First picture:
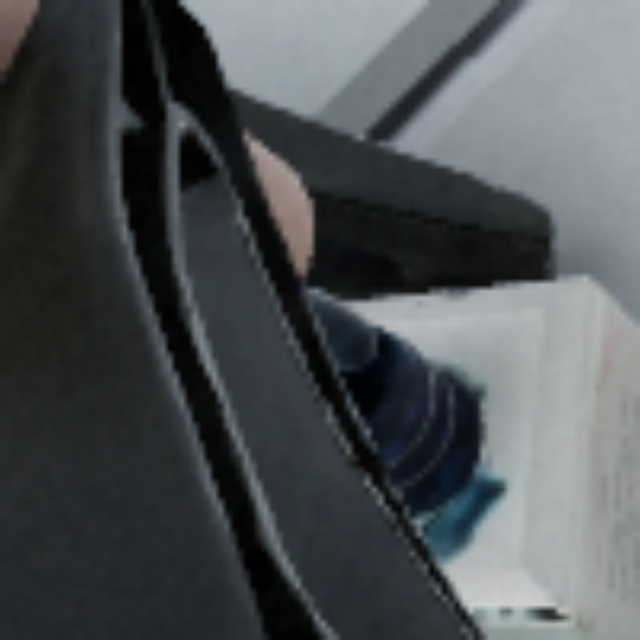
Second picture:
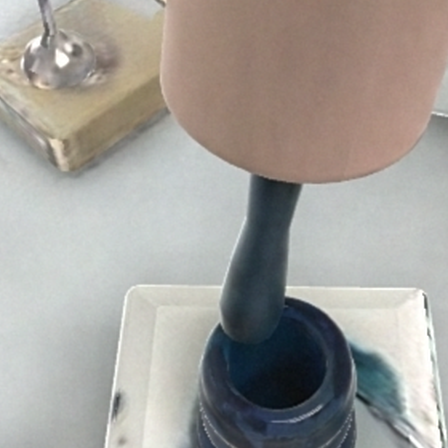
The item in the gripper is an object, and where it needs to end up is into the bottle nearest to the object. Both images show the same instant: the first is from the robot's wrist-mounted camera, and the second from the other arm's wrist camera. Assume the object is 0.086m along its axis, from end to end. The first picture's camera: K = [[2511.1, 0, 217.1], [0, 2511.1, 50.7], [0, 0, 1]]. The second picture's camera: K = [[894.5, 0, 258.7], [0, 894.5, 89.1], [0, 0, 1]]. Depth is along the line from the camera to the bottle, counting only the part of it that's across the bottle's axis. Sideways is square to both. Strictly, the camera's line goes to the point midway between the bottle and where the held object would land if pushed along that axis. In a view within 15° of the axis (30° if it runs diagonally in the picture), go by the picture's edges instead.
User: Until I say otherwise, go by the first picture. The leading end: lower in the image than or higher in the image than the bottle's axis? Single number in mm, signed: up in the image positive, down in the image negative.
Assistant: +3.0
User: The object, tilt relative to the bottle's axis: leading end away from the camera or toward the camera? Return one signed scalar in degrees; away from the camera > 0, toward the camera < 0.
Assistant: +8
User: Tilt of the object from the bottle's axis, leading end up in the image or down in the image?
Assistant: Up
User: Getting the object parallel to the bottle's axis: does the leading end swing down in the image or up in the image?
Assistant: Down
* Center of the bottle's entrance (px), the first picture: [339, 383]
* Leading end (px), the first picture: [358, 349]
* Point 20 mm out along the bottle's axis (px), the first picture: [213, 277]
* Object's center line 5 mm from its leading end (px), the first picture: [332, 330]
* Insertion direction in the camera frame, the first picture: [0.50, 0.49, 0.71]
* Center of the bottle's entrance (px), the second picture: [277, 356]
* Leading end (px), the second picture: [246, 326]
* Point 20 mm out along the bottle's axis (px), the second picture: [279, 199]
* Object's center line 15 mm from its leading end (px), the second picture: [272, 197]
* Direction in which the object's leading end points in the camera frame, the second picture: [-0.12, 0.73, 0.67]
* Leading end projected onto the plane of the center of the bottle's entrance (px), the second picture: [247, 333]
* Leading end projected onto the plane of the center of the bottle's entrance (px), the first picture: [364, 354]
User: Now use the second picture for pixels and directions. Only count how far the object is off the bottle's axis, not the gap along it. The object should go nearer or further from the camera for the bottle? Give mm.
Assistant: Nearer, 1.9 mm.
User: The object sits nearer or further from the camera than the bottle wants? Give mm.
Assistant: Further, 1.9 mm.
